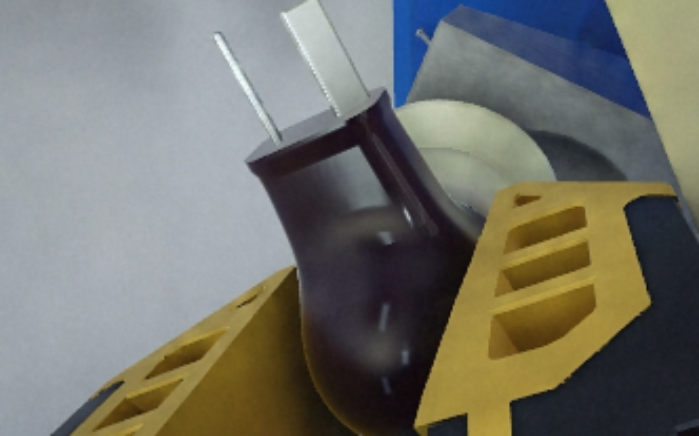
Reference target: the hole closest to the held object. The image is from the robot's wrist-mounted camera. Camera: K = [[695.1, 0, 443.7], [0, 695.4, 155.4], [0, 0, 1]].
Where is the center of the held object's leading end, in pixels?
(444, 208)

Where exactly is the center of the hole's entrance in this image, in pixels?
(529, 239)

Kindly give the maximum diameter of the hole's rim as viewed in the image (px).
231 px

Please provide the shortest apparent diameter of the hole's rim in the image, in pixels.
205 px

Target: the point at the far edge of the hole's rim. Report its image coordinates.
(496, 329)

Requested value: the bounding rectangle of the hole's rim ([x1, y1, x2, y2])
[418, 130, 648, 337]

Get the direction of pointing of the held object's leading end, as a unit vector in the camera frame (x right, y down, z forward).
[0.12, -0.38, 0.92]

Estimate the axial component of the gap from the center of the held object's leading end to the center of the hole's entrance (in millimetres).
4.4 mm

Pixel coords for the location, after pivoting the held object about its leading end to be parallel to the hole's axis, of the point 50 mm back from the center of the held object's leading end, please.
(376, 346)

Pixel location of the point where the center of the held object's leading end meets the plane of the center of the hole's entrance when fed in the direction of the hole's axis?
(449, 200)

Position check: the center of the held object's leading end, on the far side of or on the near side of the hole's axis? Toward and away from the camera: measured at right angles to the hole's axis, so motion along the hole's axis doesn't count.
near side

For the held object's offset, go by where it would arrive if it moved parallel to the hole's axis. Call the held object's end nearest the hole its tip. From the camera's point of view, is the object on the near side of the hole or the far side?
The near side.

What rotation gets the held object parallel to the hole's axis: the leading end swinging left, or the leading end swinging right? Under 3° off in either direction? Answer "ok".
right

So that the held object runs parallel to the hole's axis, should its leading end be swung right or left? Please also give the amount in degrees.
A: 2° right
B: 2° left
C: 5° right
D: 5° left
C

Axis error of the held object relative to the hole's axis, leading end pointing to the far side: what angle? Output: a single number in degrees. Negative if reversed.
-1

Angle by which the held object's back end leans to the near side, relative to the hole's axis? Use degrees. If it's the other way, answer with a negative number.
-1
